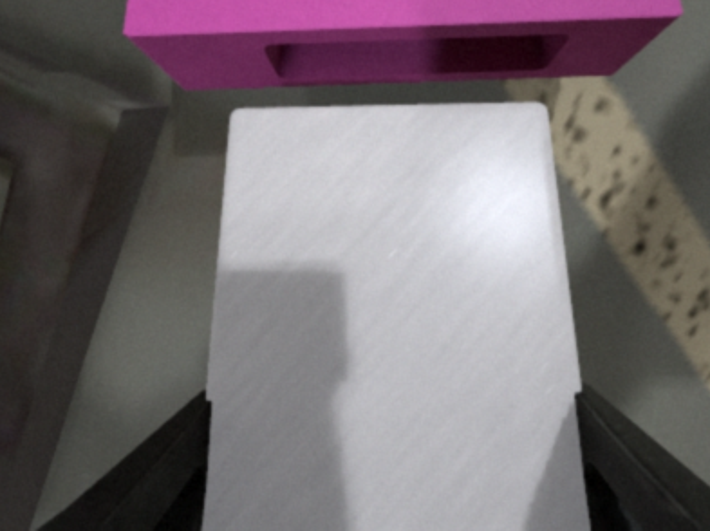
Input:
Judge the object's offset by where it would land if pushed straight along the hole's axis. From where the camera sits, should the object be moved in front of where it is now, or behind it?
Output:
behind

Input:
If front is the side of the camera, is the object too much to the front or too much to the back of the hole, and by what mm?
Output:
Too much to the front, 2.2 mm.

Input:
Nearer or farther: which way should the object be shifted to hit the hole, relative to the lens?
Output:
Farther

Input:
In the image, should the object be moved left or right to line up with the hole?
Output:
Right

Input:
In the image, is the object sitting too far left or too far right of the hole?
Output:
Left
